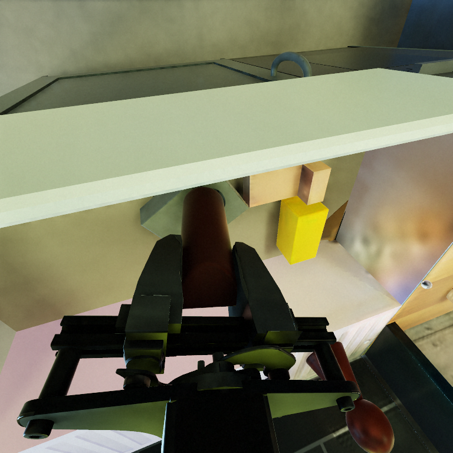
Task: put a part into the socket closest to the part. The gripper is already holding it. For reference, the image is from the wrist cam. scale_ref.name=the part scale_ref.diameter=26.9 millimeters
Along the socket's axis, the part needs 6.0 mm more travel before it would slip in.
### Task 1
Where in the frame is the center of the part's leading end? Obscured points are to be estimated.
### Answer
[203, 204]
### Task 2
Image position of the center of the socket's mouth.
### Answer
[206, 205]
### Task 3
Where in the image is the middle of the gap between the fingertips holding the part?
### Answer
[205, 253]
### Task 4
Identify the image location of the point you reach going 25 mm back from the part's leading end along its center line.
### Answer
[204, 228]
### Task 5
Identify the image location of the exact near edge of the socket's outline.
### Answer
[199, 189]
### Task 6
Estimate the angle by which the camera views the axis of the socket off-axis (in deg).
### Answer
36
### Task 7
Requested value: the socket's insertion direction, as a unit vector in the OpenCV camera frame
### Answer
[-0.31, -0.61, 0.73]
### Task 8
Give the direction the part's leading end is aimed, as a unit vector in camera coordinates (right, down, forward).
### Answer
[-0.11, -0.64, 0.76]
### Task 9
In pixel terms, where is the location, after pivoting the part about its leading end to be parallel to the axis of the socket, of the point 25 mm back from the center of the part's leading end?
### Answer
[213, 227]
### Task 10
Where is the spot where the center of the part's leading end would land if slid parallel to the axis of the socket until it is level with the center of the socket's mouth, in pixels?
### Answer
[201, 199]
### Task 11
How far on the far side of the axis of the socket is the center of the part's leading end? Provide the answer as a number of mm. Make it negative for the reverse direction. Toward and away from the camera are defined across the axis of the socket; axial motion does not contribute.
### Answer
-6.6
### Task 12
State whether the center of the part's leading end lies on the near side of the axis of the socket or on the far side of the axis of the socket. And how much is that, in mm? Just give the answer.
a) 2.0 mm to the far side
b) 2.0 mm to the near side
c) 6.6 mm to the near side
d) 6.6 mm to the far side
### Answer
c
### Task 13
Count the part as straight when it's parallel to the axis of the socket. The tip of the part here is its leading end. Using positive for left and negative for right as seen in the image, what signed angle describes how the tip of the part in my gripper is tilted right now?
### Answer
-11°
